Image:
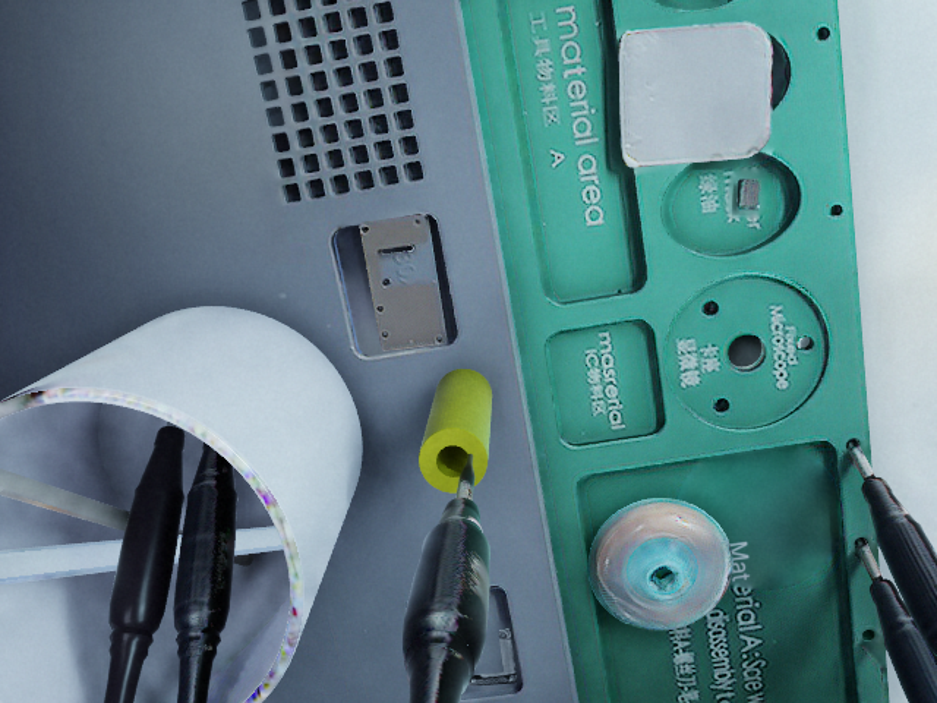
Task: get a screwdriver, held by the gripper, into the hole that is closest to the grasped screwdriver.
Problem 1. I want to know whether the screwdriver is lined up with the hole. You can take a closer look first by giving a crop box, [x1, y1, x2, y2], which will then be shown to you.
[400, 390, 550, 540]
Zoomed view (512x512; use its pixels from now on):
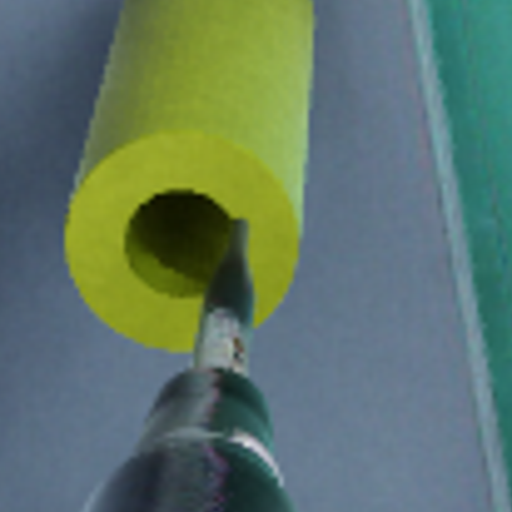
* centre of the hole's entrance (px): (181, 243)
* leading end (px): (240, 221)
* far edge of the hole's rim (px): (174, 297)
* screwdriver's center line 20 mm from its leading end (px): (225, 326)
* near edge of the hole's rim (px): (188, 190)
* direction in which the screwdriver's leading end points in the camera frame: [0.05, -0.22, 0.97]
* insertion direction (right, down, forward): [0.04, -0.25, 0.97]
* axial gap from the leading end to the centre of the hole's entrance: 1.5 mm
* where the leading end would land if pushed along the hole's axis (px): (241, 213)

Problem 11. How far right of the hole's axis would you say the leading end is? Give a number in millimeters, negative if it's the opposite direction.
3.8

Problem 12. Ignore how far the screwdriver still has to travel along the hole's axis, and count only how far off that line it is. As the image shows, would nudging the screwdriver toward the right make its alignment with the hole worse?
Yes

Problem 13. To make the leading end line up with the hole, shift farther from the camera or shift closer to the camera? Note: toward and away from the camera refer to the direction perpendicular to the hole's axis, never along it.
farther

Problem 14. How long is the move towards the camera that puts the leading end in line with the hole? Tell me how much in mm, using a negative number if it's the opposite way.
-2.9

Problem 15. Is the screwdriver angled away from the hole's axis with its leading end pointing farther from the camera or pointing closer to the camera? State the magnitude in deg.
2° farther

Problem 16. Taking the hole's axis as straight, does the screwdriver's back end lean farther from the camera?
no
